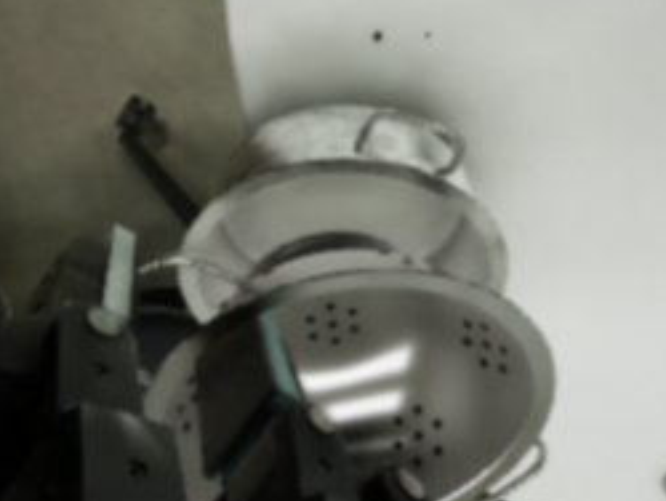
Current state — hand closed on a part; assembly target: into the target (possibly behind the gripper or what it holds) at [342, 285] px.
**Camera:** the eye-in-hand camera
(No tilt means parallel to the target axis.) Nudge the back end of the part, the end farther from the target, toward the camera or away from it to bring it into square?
Away from it
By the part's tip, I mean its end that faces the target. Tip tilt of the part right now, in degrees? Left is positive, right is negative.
+8°
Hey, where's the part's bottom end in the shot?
[329, 306]
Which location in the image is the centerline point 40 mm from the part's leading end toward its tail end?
[353, 428]
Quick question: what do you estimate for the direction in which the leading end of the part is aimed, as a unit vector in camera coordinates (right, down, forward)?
[-0.12, -0.49, 0.87]
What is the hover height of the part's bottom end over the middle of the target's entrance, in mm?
7.6 mm
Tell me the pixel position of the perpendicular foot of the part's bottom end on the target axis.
[342, 306]
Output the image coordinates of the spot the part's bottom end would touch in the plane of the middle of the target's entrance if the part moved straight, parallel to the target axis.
[329, 285]
